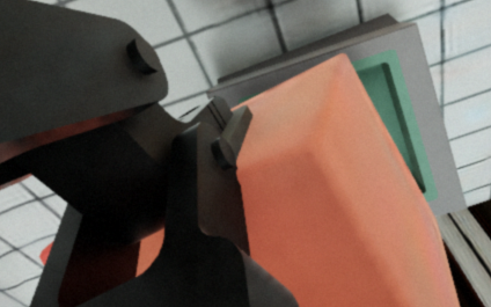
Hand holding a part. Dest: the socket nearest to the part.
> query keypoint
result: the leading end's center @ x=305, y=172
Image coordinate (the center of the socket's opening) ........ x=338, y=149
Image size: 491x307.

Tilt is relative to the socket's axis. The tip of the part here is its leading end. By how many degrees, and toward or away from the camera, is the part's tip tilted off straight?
4 degrees, toward the camera.
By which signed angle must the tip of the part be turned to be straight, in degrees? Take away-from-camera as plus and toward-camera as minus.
+4°
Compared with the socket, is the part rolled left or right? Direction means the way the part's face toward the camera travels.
Left
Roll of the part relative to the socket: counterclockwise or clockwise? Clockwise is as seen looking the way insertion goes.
Counterclockwise
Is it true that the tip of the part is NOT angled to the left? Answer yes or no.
yes
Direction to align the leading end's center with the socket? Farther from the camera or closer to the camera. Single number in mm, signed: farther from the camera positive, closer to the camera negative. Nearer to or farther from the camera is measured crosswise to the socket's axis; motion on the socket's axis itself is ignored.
11
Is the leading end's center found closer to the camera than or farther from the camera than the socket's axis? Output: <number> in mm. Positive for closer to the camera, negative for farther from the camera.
11
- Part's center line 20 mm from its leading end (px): x=294, y=204
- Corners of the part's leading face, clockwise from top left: x=189, y=129, x=346, y=49, x=438, y=222, x=274, y=265
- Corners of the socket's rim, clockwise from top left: x=249, y=105, x=388, y=60, x=426, y=192, x=293, y=227
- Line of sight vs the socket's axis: 22 degrees
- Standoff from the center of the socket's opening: 44 mm
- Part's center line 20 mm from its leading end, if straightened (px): x=307, y=198
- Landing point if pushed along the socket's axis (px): x=302, y=135
